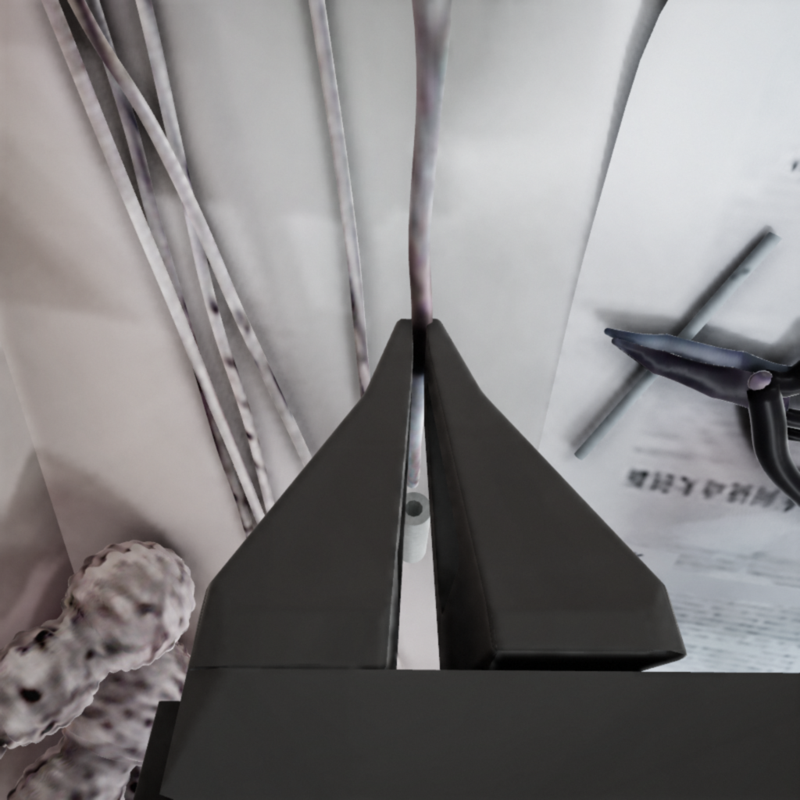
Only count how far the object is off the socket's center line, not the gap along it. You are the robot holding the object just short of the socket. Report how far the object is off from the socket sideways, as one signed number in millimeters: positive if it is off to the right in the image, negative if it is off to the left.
-1.2 mm
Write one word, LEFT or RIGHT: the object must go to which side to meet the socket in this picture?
RIGHT
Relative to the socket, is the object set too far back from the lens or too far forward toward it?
Too far back from the lens, 9.1 mm.
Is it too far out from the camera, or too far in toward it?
Too far out from the camera, 9.1 mm.
